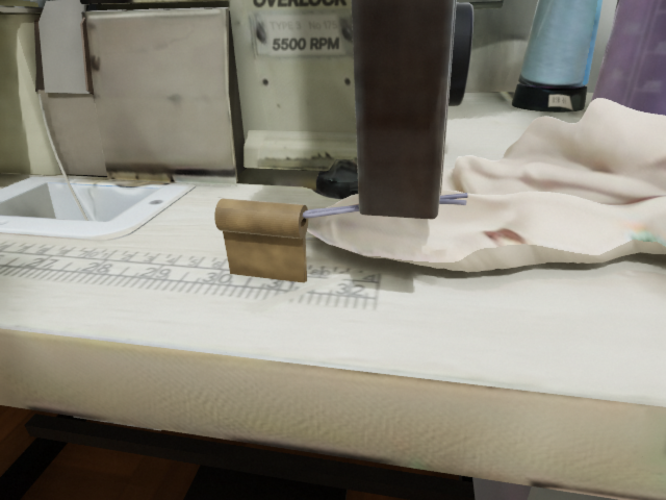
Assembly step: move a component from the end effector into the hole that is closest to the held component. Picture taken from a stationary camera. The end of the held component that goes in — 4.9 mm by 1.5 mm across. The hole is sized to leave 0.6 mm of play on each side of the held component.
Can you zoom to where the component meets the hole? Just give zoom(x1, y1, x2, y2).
zoom(250, 160, 360, 270)
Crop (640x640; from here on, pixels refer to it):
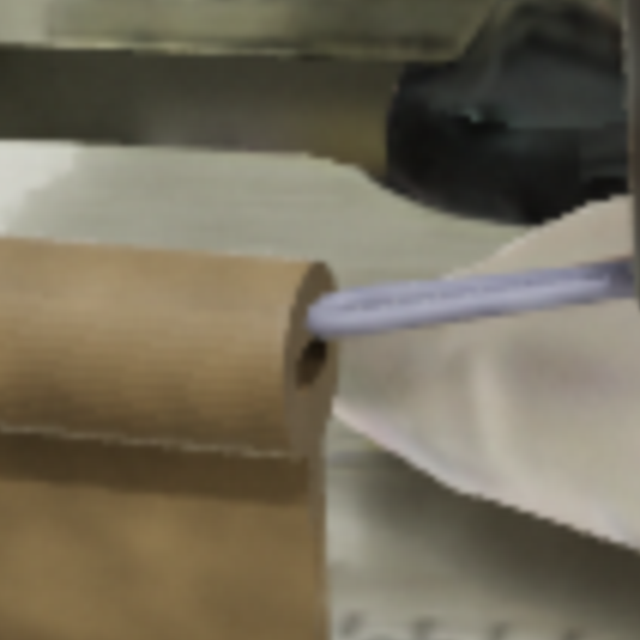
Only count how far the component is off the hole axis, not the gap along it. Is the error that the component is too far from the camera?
No
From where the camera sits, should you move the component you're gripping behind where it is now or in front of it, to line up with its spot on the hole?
Behind
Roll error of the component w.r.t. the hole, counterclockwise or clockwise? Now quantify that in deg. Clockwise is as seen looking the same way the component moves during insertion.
Unclear from this view: probably between 20 degrees clockwise and 12 degrees counterclockwise. A closer look or another angle would help.
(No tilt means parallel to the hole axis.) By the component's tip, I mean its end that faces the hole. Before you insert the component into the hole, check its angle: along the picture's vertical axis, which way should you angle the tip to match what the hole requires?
Up
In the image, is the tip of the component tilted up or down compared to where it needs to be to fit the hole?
down
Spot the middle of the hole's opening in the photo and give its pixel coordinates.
(313, 359)
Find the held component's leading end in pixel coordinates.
(308, 317)
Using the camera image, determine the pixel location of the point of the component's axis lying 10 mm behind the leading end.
(480, 298)
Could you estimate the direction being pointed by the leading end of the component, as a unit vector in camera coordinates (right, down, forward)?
[-0.95, 0.08, 0.30]
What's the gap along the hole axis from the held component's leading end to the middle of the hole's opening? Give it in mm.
2.1 mm
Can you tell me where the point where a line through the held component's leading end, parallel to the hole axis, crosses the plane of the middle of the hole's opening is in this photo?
(272, 313)
